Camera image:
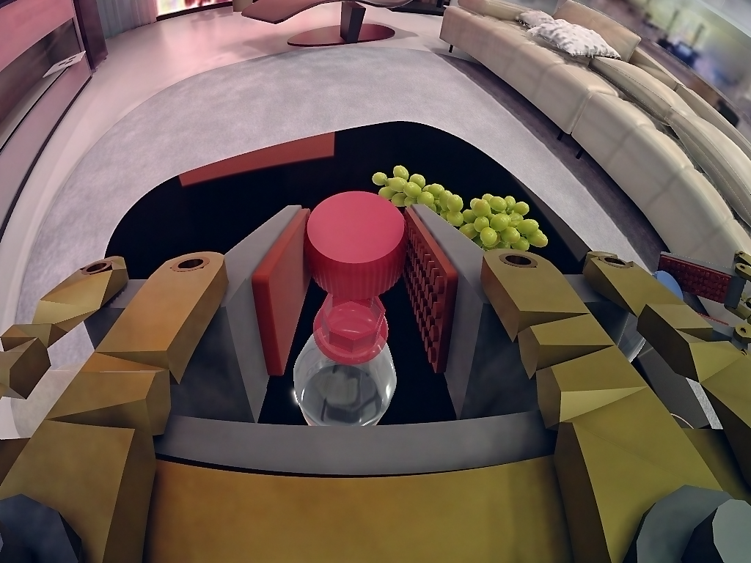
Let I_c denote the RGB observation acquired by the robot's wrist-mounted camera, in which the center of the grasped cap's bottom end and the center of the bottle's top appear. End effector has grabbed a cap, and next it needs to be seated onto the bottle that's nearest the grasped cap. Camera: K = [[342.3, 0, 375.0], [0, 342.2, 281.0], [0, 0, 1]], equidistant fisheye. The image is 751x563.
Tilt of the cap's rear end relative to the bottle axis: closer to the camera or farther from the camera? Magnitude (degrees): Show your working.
If it were straight, the cap would be seen about 38° from end-on
It's seen about 37° from end-on
Its rear end leans 38 - 37 = 1° closer to the camera, so its bottom points farther from the camera
Answer: 1° closer
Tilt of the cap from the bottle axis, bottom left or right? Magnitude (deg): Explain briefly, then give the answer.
Bottom at [356, 258]
10 mm back along its center line: [355, 237]
If it were straight, that would be at [358, 237]
The difference has a component of 2.9 px left
At about 3.44 px/mm, that's 2.9 / 3.44 = 0.8 mm
Its rear end leans asin(0.8 / 10) = 5° that way, so its bottom points right
Answer: 5° right
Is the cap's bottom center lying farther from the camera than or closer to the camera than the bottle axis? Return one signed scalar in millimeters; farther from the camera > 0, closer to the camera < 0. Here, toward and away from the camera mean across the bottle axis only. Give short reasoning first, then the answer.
Bottom at [356, 258], bottle at [353, 310]
Gap along the axis ≈ 29.0 mm
Pushed straight on, it lands at [351, 303]
Its miss has a component of 6.0 px farther from the camera
Scale that way ≈ 2.27 px/mm
Offset = 6.0 / 2.27 = 2.6 mm
Answer: 2.6
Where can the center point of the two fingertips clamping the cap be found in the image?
[356, 240]
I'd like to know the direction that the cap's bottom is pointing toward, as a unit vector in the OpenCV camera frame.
[-0.03, 0.54, 0.84]
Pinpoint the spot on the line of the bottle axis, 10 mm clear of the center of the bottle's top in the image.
[354, 296]
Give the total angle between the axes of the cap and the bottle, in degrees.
5
